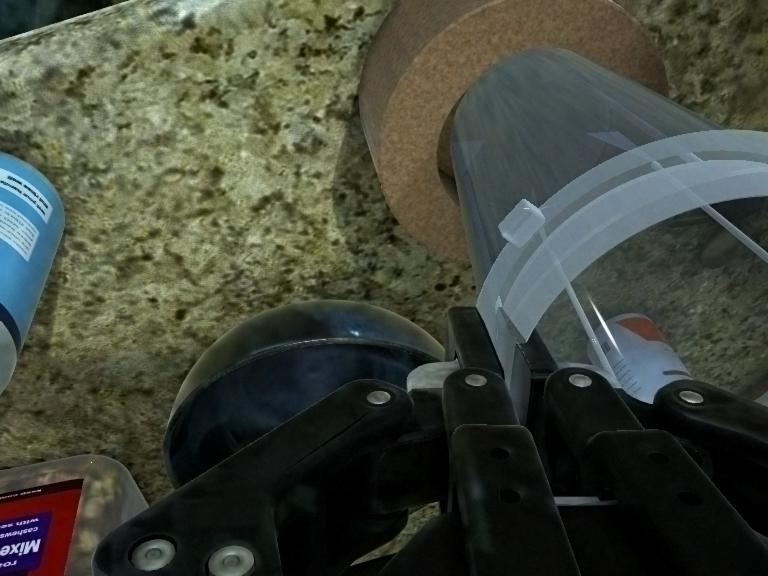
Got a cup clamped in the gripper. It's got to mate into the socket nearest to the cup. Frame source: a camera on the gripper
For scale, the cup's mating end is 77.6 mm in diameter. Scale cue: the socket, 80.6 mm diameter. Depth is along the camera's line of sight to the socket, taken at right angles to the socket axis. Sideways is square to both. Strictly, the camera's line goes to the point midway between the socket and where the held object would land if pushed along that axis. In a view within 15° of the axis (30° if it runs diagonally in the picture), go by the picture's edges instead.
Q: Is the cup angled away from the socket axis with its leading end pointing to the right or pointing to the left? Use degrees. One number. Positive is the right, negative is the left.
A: +1

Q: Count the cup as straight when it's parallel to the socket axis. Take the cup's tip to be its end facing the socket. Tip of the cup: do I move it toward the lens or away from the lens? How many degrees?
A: Toward the lens, 8°

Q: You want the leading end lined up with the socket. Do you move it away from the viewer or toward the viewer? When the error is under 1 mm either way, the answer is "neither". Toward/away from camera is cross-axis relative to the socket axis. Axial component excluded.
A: Away

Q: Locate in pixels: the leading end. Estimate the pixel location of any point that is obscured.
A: (533, 133)

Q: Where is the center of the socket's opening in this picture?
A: (524, 146)

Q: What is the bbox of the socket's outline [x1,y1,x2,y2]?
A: [436, 57, 611, 222]

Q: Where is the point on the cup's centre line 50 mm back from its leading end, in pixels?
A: (568, 181)

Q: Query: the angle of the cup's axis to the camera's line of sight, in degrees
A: 25°

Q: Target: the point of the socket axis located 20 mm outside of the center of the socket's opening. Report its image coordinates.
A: (540, 167)

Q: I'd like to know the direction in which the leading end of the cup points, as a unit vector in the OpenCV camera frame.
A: [-0.07, -0.54, 0.84]

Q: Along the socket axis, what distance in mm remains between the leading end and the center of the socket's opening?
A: 10.3 mm

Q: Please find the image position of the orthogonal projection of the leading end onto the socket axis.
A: (532, 157)

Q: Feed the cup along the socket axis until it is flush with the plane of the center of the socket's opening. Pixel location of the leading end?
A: (525, 123)
